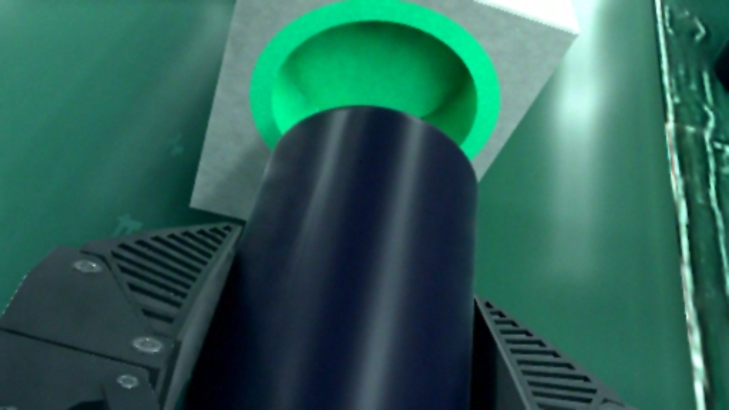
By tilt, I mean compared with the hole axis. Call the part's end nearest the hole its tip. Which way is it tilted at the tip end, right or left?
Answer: right
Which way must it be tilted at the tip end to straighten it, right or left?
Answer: left
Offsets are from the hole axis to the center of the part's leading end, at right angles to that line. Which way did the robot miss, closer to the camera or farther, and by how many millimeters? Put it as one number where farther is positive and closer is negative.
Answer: +5 mm
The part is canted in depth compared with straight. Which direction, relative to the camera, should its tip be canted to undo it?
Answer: Toward the camera
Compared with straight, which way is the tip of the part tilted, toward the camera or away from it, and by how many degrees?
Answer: Away from the camera, 2°
